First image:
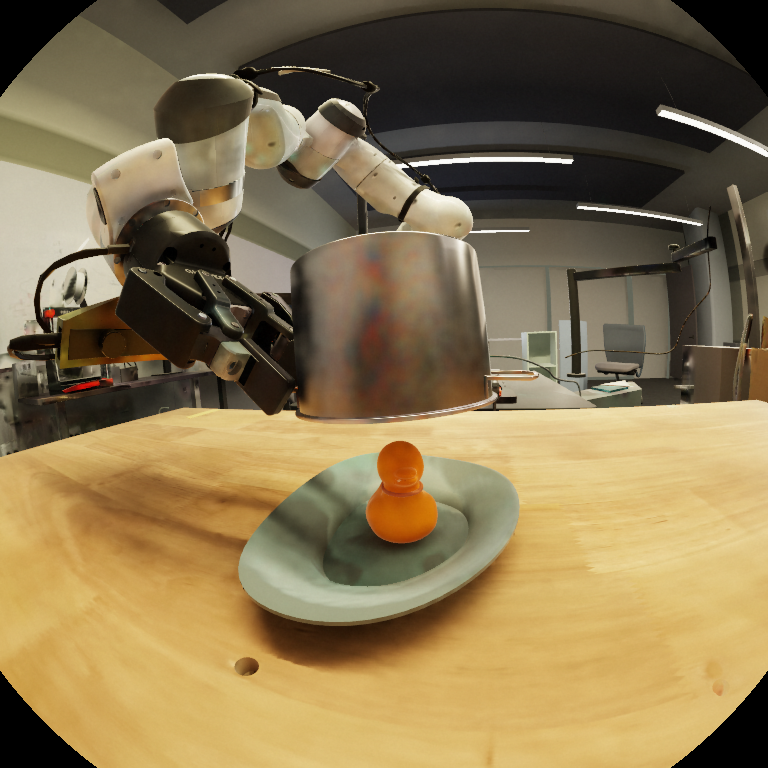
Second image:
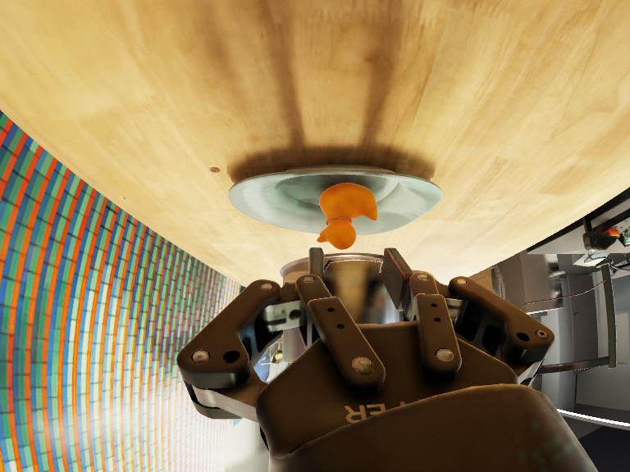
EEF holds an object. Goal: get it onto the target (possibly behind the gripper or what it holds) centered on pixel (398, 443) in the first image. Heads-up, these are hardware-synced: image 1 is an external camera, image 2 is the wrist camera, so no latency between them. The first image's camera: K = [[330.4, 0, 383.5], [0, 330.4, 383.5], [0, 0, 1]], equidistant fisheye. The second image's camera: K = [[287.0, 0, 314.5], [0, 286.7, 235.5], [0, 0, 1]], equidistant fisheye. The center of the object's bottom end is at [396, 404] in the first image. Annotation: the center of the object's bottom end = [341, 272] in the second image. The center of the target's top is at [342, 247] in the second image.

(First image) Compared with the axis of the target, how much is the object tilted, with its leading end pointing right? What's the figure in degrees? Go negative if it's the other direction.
3

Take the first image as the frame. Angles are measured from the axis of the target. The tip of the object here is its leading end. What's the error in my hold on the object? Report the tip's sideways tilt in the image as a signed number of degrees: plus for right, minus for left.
3°

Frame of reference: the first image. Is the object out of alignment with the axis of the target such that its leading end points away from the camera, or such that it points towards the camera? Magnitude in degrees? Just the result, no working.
3° towards

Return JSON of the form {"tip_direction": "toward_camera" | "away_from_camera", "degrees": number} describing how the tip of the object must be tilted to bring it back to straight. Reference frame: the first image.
{"tip_direction": "away_from_camera", "degrees": 3}

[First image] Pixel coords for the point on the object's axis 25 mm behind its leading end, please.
[391, 352]

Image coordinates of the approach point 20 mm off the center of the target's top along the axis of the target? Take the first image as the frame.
[397, 404]

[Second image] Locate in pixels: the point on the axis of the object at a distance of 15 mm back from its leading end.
[342, 290]

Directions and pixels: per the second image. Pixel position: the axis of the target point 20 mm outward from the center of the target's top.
[342, 272]

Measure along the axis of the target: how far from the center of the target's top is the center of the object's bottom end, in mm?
19.9 mm

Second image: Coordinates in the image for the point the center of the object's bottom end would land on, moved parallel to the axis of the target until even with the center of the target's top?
[341, 247]

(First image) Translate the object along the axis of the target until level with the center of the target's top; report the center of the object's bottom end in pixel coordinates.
[397, 444]

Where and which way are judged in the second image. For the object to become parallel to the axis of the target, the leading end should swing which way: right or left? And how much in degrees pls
2° right

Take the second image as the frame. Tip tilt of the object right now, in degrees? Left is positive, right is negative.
+2°
